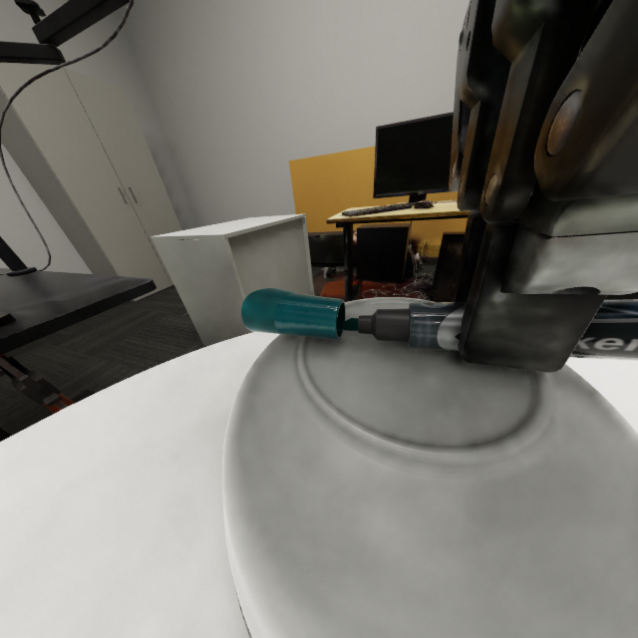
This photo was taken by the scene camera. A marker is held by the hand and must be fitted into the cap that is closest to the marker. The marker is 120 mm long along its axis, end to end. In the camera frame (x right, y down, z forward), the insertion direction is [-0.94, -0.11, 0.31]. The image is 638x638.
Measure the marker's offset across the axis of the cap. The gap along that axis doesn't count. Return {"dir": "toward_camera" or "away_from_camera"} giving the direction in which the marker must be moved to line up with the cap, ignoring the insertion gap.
{"dir": "toward_camera"}

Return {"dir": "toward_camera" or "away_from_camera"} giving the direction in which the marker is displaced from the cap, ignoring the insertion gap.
{"dir": "away_from_camera"}

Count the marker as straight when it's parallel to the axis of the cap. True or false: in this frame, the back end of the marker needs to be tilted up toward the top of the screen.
False

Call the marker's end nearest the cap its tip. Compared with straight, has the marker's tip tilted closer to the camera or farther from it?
Farther from the camera.

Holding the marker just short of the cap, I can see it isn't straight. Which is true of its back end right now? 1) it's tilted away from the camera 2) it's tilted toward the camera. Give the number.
2
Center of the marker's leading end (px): (344, 324)
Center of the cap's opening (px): (341, 319)
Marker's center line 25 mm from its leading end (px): (411, 326)
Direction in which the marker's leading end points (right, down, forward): [-0.92, -0.01, 0.39]
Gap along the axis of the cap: 0.9 mm
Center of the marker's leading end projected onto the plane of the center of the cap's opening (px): (342, 324)
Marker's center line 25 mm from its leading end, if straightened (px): (410, 332)
